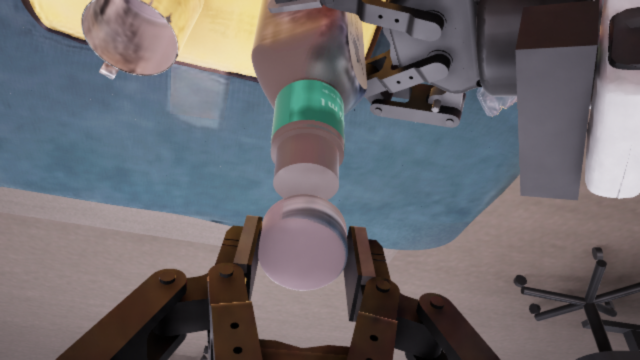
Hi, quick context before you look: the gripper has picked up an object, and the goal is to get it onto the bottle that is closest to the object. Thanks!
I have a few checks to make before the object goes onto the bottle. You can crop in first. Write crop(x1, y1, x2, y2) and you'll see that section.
crop(240, 120, 420, 300)
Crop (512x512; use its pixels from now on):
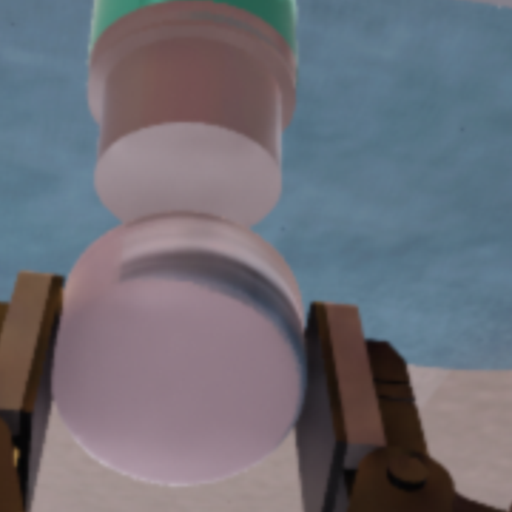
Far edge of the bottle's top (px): [185, 240]
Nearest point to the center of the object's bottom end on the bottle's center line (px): [182, 287]
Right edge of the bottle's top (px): [282, 190]
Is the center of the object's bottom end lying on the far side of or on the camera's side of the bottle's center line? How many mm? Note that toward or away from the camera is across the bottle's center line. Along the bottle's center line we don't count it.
8.2 mm to the far side
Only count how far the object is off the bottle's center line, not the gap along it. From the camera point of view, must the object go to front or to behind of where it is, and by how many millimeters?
To front, 8.2 mm
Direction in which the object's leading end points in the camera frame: [0.00, -0.45, 0.89]
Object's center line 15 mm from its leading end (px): [179, 369]
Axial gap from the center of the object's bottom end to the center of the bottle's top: 20.6 mm
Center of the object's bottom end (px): [182, 315]
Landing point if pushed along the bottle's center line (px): [187, 214]
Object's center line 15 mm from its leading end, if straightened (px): [177, 396]
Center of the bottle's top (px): [188, 185]
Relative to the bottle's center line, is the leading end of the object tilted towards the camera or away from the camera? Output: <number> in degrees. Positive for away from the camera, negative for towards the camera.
24
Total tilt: 24°
